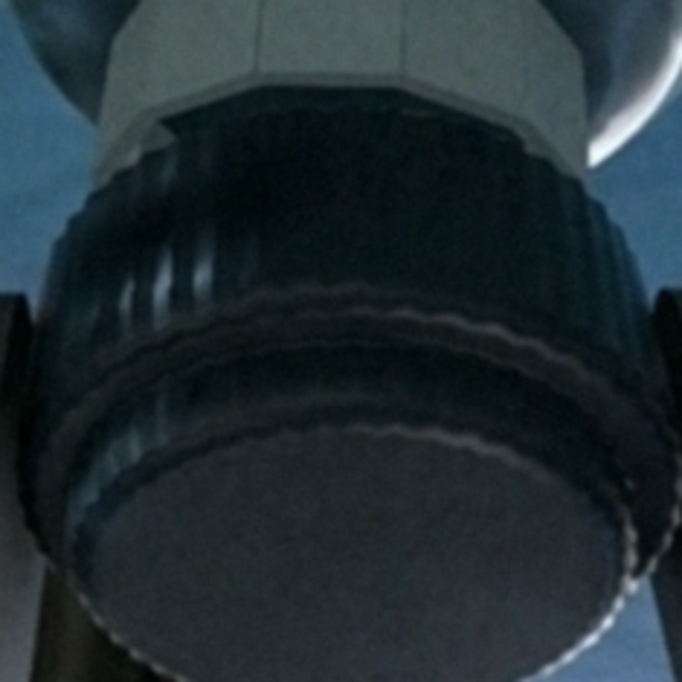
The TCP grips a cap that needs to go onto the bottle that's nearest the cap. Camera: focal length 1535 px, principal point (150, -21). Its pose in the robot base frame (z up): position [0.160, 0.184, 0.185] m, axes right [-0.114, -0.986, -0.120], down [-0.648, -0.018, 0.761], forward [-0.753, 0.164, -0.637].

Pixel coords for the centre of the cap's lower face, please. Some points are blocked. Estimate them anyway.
(335, 320)
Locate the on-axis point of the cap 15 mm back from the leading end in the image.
(346, 509)
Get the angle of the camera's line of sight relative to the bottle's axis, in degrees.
58
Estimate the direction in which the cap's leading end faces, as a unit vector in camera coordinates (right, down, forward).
[0.05, -0.61, 0.79]
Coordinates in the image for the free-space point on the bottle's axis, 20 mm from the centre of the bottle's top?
(324, 489)
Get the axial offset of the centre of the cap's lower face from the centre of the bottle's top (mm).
7
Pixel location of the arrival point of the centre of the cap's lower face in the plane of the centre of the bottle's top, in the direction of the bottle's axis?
(339, 230)
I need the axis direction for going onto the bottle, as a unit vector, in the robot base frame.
[0.00, 0.00, -1.00]
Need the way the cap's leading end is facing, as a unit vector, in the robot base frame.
[-0.21, 0.09, -0.97]
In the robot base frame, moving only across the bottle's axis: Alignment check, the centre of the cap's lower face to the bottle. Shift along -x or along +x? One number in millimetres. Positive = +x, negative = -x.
2
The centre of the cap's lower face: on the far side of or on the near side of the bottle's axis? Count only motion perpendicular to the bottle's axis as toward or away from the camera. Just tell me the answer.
Far side
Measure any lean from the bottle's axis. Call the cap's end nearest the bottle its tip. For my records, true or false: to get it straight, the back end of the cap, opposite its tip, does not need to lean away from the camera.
False
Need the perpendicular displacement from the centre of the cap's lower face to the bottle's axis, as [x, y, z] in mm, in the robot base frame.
[1.6, 0.1, 0.0]
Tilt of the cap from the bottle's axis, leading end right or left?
Left
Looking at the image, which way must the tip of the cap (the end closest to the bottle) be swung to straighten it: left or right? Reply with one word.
right
